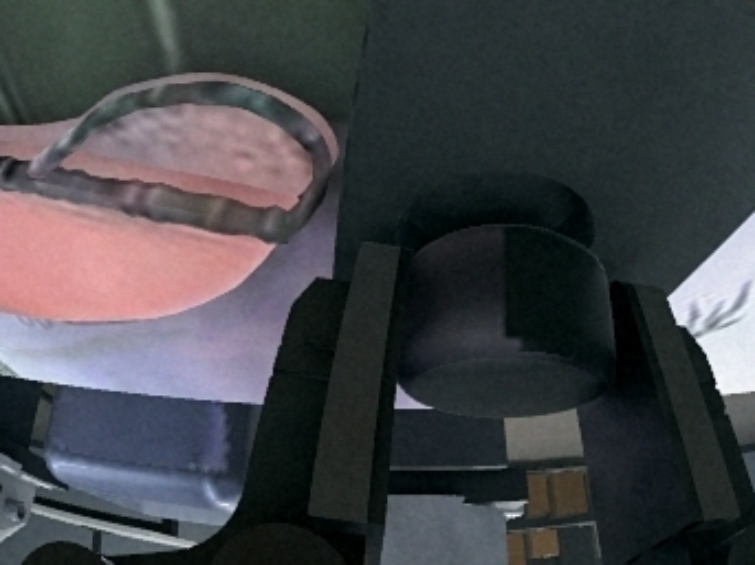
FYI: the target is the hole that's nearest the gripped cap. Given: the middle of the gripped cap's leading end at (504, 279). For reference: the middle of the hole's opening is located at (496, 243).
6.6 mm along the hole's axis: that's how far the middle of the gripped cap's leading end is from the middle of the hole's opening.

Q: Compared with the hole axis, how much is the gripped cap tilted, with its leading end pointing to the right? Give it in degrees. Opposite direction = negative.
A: +4

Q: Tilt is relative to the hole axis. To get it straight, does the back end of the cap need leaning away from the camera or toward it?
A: Toward the camera

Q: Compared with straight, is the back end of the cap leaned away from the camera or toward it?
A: Away from the camera

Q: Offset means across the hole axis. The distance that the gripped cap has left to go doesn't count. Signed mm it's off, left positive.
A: -0.8 mm

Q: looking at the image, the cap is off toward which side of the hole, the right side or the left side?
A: the right side

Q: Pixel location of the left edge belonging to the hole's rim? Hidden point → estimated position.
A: (397, 252)

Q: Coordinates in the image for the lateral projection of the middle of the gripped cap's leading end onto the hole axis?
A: (499, 278)

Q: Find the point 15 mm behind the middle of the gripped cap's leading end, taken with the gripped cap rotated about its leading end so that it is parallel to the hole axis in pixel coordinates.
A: (513, 372)

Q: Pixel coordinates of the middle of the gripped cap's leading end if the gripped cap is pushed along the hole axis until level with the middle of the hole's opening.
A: (501, 244)

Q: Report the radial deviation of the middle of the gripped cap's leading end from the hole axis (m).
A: 0.0008 m
